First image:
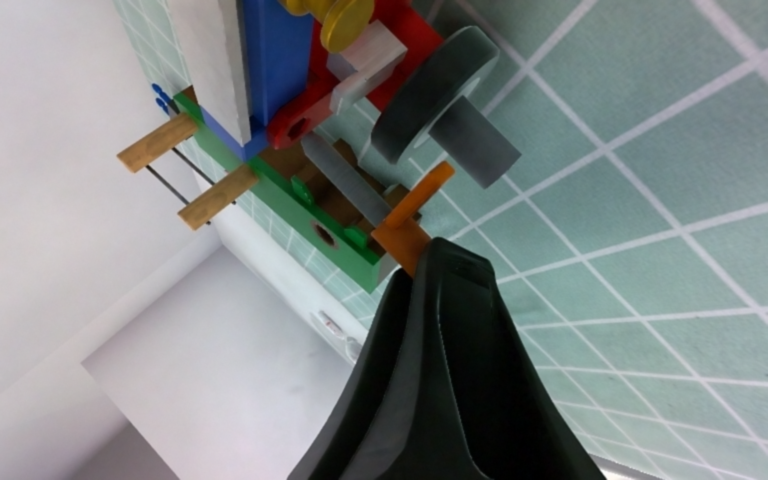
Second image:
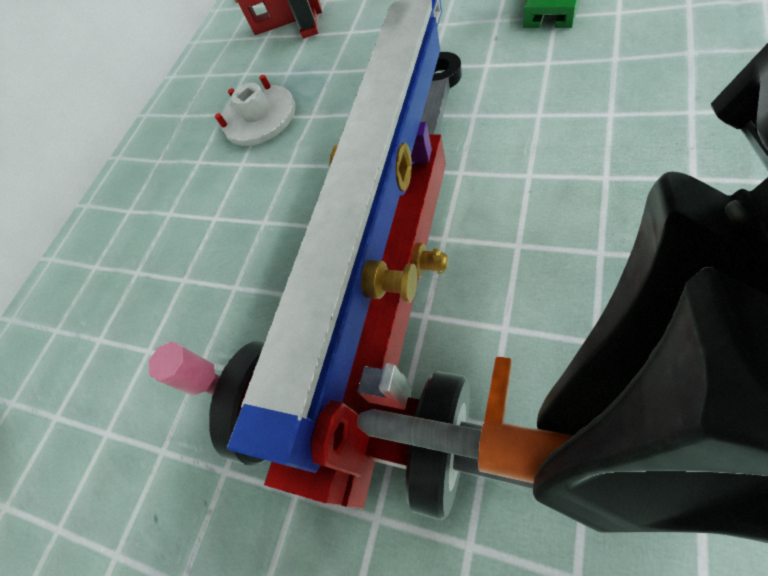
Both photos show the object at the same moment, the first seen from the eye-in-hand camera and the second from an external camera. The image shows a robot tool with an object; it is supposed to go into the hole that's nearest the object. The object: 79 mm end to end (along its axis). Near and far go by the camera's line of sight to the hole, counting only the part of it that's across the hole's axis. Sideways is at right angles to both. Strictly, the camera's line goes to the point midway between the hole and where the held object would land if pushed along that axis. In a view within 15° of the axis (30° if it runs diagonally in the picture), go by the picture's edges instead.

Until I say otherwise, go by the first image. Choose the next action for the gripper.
Shift the object 6.1 mm away from the camera. Then push it straight in.
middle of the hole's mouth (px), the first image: (298, 129)
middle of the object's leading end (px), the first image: (305, 136)
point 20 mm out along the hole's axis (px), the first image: (340, 170)
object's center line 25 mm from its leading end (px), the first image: (359, 192)
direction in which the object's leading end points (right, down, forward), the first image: [-0.69, -0.72, 0.02]
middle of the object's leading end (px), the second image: (359, 420)
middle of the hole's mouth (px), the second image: (340, 436)
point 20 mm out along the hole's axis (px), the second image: (401, 450)
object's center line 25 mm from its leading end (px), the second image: (438, 435)
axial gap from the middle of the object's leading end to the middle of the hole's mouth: 5.5 mm
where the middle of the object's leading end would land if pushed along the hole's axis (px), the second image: (343, 416)
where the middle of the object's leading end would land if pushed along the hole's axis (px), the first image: (293, 124)

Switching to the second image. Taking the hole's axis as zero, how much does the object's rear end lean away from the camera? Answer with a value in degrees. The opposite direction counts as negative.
-1.7

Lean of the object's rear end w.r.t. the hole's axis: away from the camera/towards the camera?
towards
